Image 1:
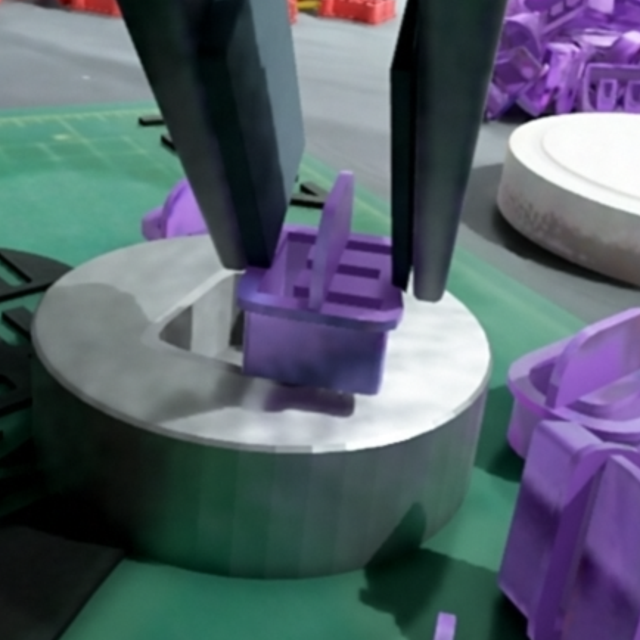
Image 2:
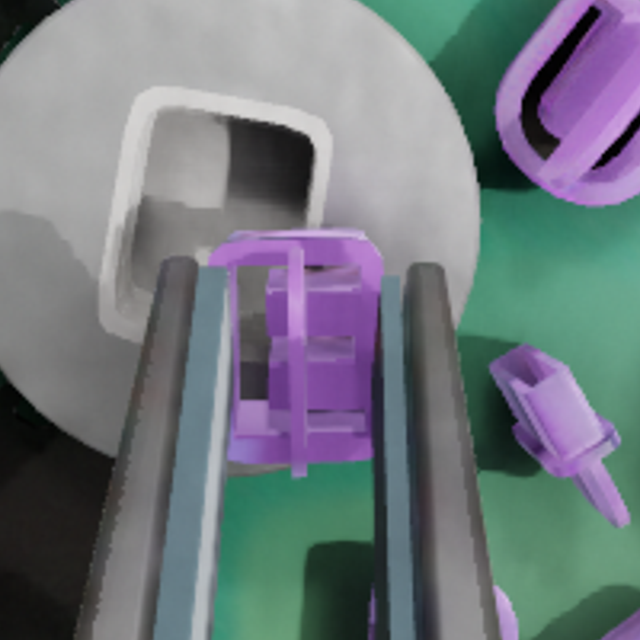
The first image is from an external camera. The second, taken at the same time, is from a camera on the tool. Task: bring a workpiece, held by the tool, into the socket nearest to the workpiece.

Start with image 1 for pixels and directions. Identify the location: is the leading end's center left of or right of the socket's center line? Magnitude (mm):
right, 8.9 mm

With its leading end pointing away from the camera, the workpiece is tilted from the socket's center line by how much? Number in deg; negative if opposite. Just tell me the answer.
1

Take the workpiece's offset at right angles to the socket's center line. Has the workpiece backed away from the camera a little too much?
No

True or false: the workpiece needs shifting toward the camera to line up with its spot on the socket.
False

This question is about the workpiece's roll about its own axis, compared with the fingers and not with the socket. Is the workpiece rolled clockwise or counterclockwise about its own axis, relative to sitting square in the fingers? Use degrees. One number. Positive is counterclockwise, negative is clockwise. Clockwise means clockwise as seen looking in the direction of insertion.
3

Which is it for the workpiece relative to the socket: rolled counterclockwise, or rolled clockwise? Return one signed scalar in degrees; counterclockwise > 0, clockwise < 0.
11

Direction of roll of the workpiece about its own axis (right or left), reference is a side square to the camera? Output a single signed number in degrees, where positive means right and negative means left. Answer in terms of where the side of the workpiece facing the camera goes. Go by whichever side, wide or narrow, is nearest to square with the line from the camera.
-7
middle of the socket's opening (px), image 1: (264, 319)
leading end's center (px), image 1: (323, 343)
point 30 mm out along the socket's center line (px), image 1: (280, 128)
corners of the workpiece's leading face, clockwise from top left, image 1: (276, 297), (397, 315), (379, 397), (239, 374)
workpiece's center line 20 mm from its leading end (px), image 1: (336, 209)
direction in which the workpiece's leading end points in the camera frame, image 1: [-0.07, 0.90, 0.42]
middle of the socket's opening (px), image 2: (216, 227)
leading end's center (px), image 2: (300, 320)
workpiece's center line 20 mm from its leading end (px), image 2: (297, 380)
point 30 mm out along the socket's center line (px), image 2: (194, 293)
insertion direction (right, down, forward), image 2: [-0.02, -0.11, 0.99]
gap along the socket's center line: 3.8 mm
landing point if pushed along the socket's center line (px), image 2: (300, 311)
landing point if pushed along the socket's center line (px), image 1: (320, 367)

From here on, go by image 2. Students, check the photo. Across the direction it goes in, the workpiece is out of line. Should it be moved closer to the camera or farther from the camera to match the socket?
Closer

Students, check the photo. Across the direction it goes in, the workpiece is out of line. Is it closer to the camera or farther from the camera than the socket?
Farther
